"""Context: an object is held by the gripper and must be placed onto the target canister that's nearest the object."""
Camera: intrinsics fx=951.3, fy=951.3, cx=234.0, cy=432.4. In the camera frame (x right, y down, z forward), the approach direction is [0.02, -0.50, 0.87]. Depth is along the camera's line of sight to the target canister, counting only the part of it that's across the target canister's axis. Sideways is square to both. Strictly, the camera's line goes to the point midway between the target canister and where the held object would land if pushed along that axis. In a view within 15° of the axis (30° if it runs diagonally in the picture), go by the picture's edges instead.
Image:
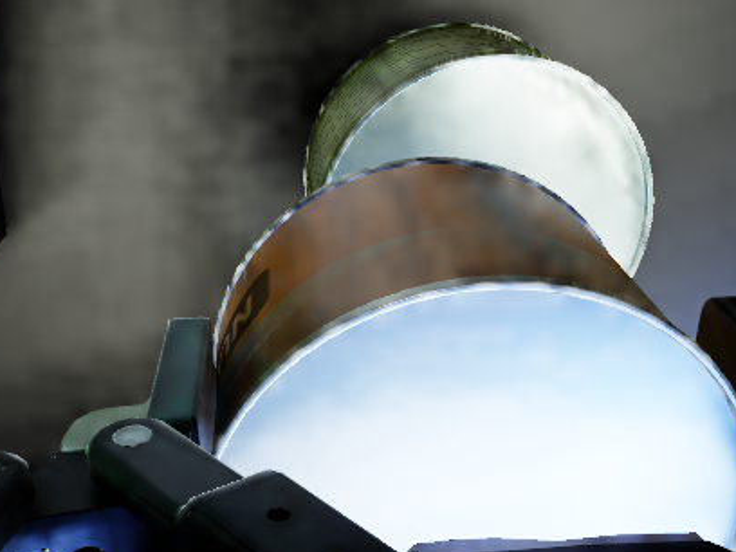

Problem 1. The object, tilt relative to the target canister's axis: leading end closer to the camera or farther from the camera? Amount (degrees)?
Closer, 1°

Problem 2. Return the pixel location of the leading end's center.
(415, 360)

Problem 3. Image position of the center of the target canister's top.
(482, 231)

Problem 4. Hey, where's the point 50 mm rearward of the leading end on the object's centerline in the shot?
(457, 496)

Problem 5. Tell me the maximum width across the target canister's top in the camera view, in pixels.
355 px

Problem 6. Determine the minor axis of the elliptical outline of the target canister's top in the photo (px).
310 px

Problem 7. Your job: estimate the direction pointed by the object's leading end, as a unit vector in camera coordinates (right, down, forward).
[0.02, -0.52, 0.86]

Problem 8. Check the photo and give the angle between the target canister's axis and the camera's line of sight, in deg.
22°

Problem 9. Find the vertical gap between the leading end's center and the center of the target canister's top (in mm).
55.9 mm

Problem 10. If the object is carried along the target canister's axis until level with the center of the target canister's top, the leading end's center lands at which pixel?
(383, 267)

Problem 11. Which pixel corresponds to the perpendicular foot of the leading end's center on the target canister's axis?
(539, 317)
